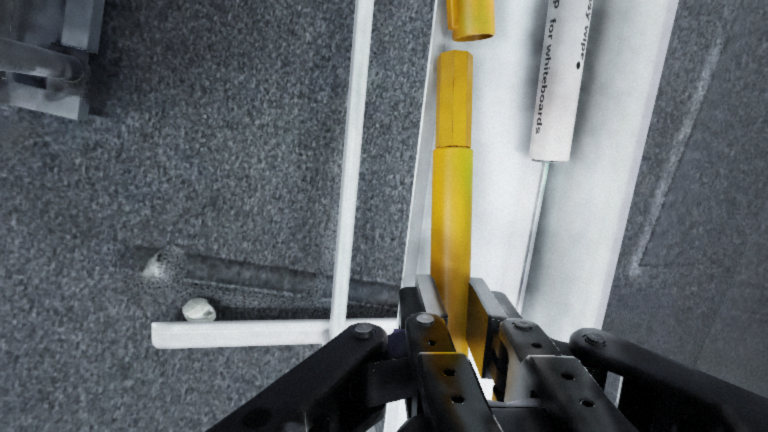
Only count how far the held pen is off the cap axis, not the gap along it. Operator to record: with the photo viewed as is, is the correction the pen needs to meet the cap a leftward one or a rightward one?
Rightward

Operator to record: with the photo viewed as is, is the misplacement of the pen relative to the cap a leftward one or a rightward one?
Leftward

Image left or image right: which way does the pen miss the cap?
Image left

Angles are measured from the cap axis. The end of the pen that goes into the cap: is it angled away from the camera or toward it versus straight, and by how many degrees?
Away from the camera, 15°

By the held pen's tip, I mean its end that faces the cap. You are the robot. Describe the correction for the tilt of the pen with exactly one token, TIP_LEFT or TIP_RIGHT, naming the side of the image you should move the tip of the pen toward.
TIP_LEFT

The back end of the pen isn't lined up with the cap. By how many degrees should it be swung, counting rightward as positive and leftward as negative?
+3°

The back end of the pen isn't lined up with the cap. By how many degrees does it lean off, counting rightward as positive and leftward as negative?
-3°
